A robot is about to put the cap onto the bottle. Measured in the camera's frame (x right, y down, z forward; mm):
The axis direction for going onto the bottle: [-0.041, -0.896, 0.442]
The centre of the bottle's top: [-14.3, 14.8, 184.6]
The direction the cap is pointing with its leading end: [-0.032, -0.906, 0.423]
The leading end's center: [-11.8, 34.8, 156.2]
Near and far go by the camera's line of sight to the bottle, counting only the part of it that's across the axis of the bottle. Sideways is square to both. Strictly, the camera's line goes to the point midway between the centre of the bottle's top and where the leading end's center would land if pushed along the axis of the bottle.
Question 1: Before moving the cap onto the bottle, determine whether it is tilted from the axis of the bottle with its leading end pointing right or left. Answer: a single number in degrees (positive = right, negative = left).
0.4
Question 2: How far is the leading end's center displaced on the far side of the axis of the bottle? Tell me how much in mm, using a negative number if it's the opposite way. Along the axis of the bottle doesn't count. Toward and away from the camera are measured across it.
-16.6
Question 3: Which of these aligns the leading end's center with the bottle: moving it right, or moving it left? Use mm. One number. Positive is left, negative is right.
0.2
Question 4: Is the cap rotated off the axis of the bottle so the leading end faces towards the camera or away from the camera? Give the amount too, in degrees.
Towards, 1.2 degrees
